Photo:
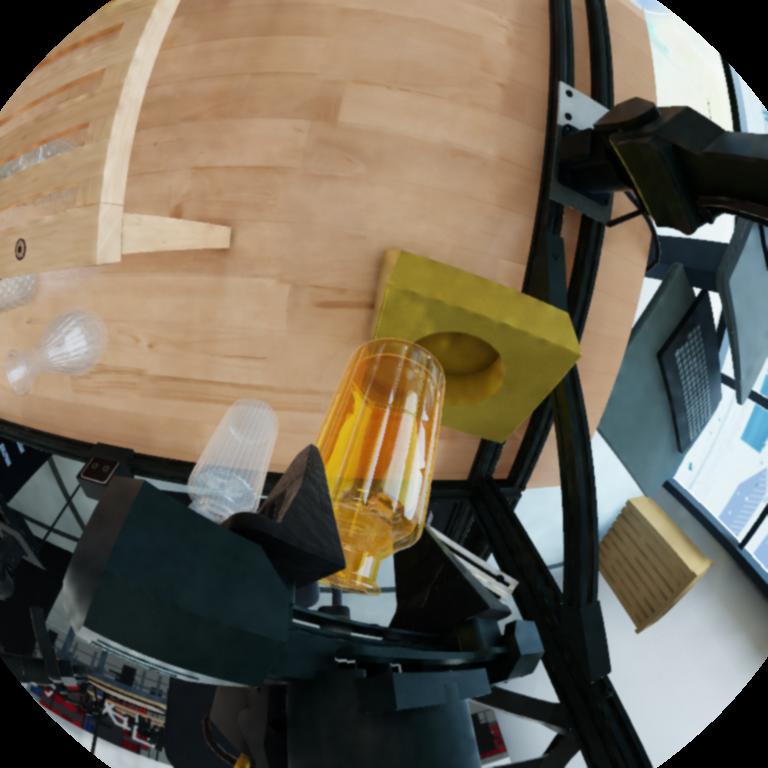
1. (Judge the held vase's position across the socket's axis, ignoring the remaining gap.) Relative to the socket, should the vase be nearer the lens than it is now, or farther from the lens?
Nearer
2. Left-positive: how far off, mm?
33.0 mm
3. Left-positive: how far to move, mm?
-33.0 mm
